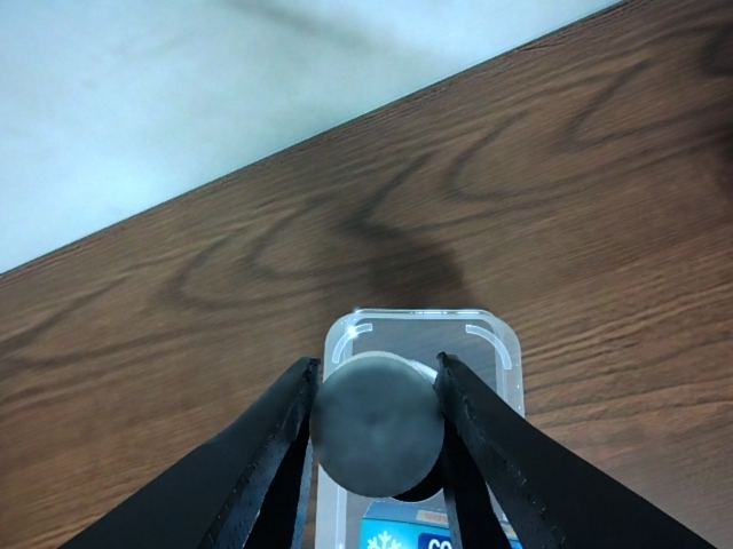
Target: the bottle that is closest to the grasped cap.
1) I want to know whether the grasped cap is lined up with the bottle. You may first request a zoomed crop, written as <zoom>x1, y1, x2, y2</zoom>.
<zoom>230, 279, 500, 549</zoom>
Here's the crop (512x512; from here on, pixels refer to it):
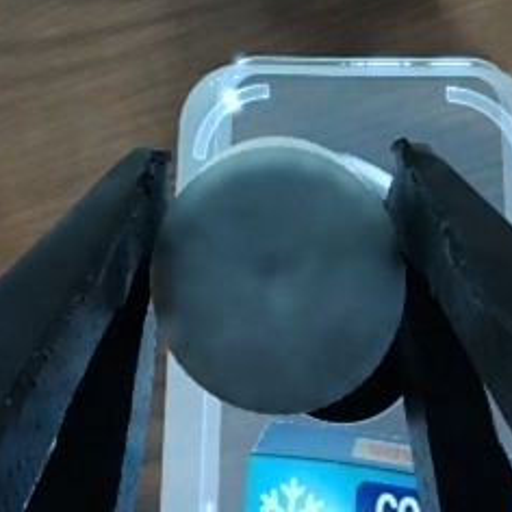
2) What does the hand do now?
Tilt the grasped cap's tail end 8° left, pivoting on its leading end. Shift the grasped cap 7.1 mm right and 11.9 mm down in the image. Then push it straight on.
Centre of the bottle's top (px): (334, 330)
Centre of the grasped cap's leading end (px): (277, 249)
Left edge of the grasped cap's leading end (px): (166, 249)
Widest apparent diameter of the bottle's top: 194 px
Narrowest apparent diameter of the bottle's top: 174 px
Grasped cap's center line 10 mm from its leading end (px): (277, 267)
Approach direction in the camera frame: [0.17, 0.19, 0.97]
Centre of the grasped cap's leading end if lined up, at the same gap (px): (331, 346)
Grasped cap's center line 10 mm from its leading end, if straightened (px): (265, 264)
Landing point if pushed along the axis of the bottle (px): (284, 241)
